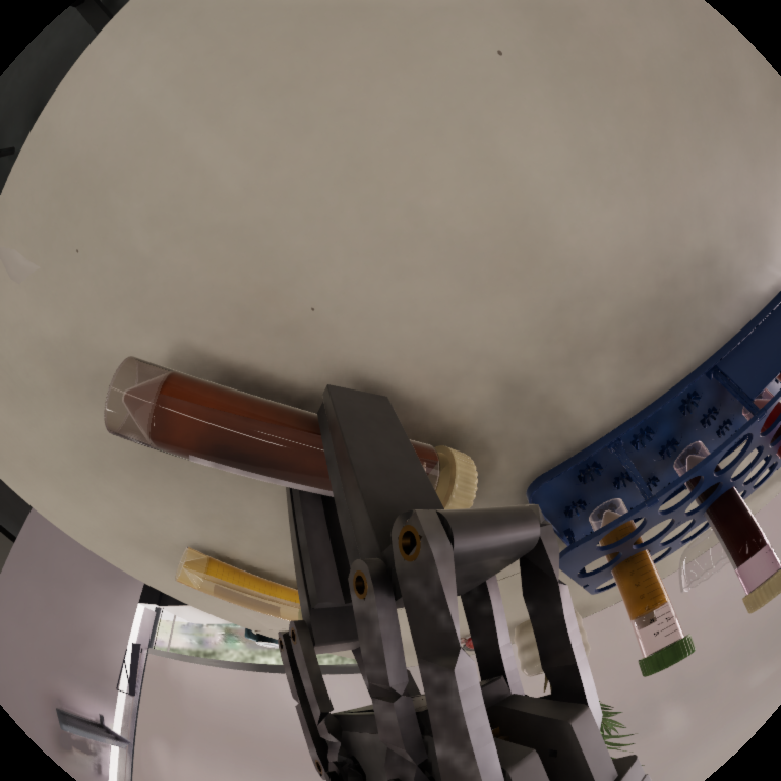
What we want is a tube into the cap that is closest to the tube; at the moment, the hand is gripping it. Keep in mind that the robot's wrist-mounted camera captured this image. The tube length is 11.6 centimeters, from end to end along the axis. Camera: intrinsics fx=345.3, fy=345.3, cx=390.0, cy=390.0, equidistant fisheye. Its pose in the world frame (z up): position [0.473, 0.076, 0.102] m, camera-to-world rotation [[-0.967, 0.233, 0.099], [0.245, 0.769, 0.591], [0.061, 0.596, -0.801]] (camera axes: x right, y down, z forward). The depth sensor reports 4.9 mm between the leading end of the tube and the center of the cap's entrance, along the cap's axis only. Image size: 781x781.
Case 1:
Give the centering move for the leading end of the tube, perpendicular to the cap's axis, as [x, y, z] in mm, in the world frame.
[0.7, 0.7, 1.6]
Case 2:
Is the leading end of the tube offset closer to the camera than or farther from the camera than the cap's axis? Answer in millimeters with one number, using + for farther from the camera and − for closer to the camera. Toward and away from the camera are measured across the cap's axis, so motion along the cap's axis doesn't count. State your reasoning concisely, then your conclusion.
Leading end at (420, 477), cap at (429, 485)
Gap along the axis ≈ 4.9 mm
Pushed straight in, it lands at (430, 480)
Its miss has a component of 0.5 px farther from the camera
Scale that way ≈ 1.23 px/mm
Offset = 0.5 / 1.23 = 0.4 mm
So: +0.4
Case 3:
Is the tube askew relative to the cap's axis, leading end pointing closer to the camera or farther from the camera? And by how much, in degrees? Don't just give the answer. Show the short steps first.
If it were straight, the tube would be seen about 62° from end-on
It's seen about 59° from end-on
Its rear end leans 62 - 59 = 3° closer to the camera, so its leading end points farther from the camera
So: Farther, 3°
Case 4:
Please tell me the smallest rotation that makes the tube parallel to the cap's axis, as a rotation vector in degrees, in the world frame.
[4, 4, -2]
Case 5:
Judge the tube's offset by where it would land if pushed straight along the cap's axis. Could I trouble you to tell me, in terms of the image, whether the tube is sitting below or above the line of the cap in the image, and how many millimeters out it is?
Above, 1.8 mm
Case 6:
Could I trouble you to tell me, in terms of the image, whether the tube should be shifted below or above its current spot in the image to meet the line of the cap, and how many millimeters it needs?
Below, 1.8 mm
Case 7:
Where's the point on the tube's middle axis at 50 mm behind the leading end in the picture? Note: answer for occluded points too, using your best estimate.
(298, 449)
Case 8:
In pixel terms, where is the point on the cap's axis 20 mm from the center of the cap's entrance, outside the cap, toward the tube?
(386, 471)
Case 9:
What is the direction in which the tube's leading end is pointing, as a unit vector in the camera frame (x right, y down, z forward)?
[0.88, 0.29, 0.38]
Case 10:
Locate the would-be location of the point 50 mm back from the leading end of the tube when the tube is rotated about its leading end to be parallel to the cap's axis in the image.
(301, 436)
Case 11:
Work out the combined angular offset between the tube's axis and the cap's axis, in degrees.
6°
